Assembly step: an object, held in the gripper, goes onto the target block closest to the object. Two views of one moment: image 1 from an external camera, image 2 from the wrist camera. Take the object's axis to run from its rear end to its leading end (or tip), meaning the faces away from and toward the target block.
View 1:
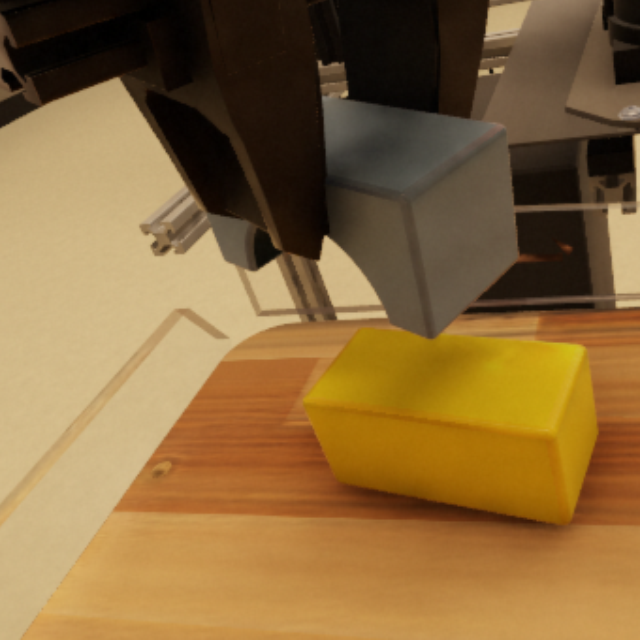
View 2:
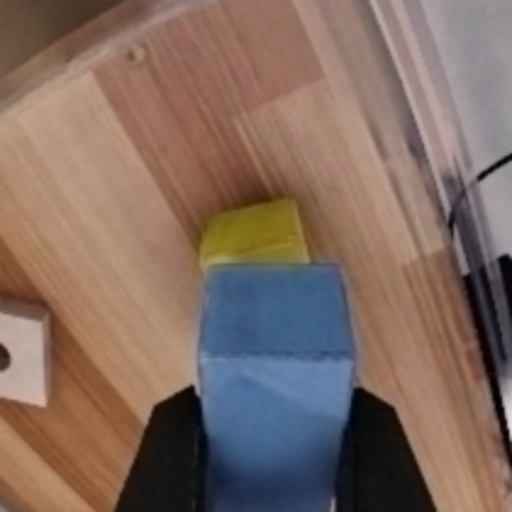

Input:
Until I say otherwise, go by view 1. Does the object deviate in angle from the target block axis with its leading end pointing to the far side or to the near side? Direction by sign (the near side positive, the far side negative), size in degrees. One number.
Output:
-4
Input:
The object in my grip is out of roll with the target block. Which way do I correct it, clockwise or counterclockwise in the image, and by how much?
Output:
Counterclockwise, by 14°.
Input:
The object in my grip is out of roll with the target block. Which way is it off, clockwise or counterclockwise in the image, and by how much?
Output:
Clockwise, by 14°.
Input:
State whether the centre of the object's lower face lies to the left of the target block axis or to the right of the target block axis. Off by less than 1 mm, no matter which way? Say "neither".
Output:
left
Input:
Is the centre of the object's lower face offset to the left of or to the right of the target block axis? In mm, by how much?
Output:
left, 9 mm
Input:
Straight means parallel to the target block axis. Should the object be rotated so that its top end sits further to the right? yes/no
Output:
no
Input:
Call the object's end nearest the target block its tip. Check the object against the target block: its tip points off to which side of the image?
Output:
Left
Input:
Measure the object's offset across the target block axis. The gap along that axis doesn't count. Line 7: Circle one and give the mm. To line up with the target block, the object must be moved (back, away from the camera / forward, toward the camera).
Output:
Forward, toward the camera, 9 mm
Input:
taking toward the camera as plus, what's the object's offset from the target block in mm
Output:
-9 mm
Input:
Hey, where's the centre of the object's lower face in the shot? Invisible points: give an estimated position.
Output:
[365, 262]
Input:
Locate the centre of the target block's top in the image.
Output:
[441, 371]
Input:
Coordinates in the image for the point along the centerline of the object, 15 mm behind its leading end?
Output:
[349, 199]
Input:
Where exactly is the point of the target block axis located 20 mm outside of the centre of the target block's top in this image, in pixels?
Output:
[419, 298]
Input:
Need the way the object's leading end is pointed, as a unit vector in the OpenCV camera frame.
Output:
[0.12, 0.80, 0.59]
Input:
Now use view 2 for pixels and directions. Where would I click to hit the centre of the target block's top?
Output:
[272, 334]
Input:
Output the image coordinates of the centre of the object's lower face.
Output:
[272, 360]
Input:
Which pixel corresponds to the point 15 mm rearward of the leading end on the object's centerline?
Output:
[273, 405]
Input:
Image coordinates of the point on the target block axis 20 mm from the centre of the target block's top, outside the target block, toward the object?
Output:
[274, 378]
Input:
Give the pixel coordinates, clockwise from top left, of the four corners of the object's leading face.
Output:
[206, 260], [342, 261], [321, 433], [219, 434]
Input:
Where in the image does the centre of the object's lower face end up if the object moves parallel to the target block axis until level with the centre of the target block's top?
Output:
[270, 299]
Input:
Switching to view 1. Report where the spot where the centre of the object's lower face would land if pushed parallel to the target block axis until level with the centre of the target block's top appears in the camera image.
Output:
[397, 360]
